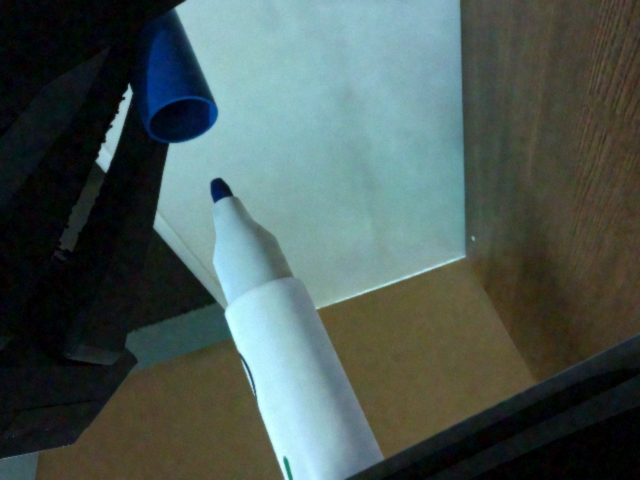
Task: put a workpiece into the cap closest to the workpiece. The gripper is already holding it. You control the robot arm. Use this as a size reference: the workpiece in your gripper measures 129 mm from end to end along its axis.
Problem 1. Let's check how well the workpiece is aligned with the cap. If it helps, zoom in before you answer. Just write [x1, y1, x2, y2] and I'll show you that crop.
[100, 40, 390, 330]
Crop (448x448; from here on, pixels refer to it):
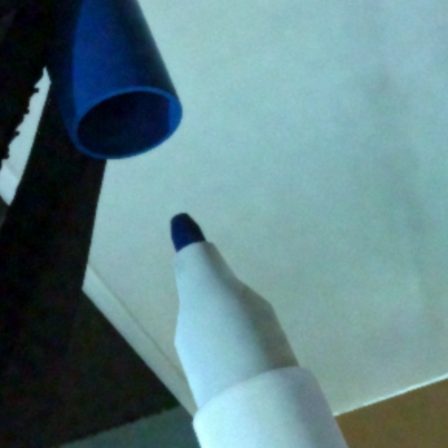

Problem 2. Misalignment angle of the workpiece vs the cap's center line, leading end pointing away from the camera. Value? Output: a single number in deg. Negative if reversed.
4

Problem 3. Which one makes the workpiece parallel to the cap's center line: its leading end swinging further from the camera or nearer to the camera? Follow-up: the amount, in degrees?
nearer, 4 deg

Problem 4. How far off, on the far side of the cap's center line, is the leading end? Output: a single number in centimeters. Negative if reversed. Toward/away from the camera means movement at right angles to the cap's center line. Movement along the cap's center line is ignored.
0.17

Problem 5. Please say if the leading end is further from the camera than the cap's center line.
yes

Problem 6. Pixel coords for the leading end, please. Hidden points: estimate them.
(178, 214)

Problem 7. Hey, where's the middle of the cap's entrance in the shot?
(127, 124)

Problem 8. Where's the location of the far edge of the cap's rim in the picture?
(138, 151)

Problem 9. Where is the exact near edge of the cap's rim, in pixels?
(115, 94)

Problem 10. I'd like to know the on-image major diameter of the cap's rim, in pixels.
102 px

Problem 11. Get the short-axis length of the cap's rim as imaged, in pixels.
60 px

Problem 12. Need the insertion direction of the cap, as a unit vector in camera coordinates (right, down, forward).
[-0.39, -0.87, 0.31]

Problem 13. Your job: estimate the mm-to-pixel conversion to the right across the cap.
7.6

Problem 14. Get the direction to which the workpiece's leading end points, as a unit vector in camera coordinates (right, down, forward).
[-0.40, -0.84, 0.38]

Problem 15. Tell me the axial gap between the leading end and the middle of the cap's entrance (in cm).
1.43 cm

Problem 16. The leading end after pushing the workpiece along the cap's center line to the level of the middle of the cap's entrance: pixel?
(144, 127)

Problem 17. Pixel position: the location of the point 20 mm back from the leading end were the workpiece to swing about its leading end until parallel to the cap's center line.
(230, 350)
